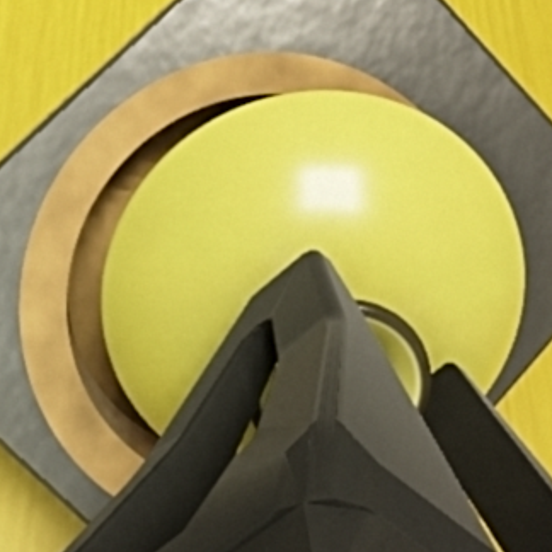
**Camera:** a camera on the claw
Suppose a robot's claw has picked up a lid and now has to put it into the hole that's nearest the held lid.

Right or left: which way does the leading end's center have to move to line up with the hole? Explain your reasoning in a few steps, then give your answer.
Leading end at (318, 293), hole at (270, 290)
Gap along the axis ≈ 20.4 mm
Pushed straight in, it lands at (294, 272)
Its miss has a component of 24.5 px right
Scale that way ≈ 4.95 px/mm
Offset = 24.5 / 4.95 = 4.9 mm
Answer: left
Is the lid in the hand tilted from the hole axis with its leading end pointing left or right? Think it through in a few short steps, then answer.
Leading end at (318, 293)
10 mm back along its center line: (324, 319)
If it were straight, that would be at (331, 305)
The difference has a component of 6.9 px left
At about 5.68 px/mm, that's 6.9 / 5.68 = 1.2 mm
Its back end leans asin(1.2 / 10) = 7° that way, so its leading end points right
Answer: right
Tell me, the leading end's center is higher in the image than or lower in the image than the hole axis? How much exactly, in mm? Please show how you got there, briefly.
Leading end at (318, 293), hole at (270, 290)
Gap along the axis ≈ 20.4 mm
Pushed straight in, it lands at (294, 272)
Its miss has a component of 17.0 px up in the image
Scale that way ≈ 5.08 px/mm
Offset = 17.0 / 5.08 = 3.3 mm
Answer: higher, 3.3 mm
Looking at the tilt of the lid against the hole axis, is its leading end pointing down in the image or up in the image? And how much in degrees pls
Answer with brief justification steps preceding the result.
Leading end at (318, 293)
10 mm back along its center line: (324, 319)
If it were straight, that would be at (331, 305)
The difference has a component of 14.0 px down in the image
At about 5.91 px/mm, that's 14.0 / 5.91 = 2.4 mm
Its back end leans asin(2.4 / 10) = 14° that way, so its leading end points up in the image
Answer: up, 14°
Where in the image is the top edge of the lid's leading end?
(324, 88)
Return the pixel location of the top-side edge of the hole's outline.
(271, 94)
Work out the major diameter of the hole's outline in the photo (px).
405 px
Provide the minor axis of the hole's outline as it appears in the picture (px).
378 px
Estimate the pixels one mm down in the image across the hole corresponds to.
5.1
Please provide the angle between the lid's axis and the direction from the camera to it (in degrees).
26°
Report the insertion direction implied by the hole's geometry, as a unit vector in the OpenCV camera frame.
[-0.27, 0.05, 0.96]
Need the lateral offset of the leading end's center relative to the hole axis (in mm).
6.0 mm
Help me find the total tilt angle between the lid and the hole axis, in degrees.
15°
